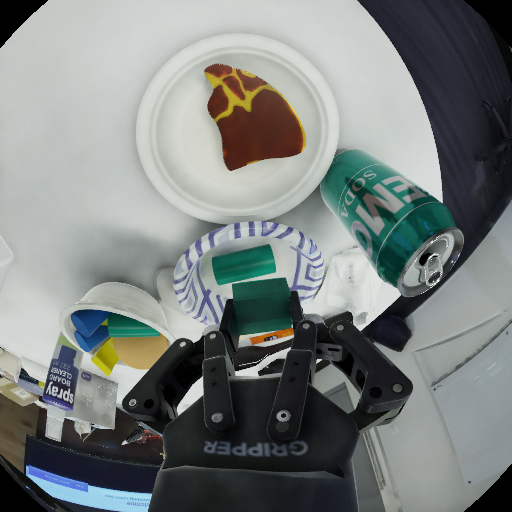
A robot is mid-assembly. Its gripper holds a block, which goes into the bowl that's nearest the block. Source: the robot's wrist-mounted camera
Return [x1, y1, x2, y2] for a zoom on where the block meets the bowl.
[120, 60, 390, 330]
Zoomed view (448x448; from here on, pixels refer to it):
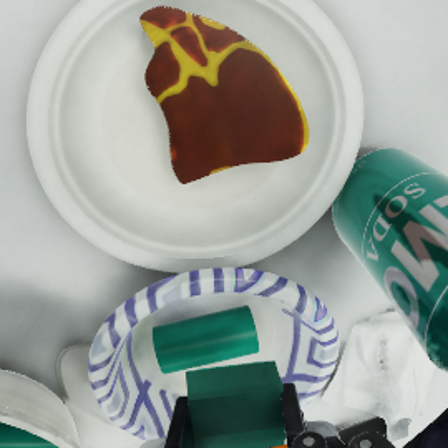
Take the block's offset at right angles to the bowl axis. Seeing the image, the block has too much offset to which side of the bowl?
The right
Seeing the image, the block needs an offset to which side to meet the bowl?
The left
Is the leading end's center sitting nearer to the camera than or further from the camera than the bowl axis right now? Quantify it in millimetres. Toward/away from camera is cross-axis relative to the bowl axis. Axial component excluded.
28.5 mm nearer
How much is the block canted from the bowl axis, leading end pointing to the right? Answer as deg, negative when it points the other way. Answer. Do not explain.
1
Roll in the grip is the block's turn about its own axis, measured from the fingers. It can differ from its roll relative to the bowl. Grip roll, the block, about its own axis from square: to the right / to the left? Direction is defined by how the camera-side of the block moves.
Right
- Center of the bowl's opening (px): [219, 381]
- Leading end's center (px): [228, 376]
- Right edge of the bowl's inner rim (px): [323, 358]
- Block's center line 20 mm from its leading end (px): [234, 408]
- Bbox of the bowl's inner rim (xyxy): [109, 292, 323, 439]
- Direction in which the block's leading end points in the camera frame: [-0.14, -0.64, 0.75]
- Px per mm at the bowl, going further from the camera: 1.1
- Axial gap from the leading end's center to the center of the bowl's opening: 22.3 mm
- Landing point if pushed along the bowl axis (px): [221, 345]
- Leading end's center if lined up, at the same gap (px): [224, 411]
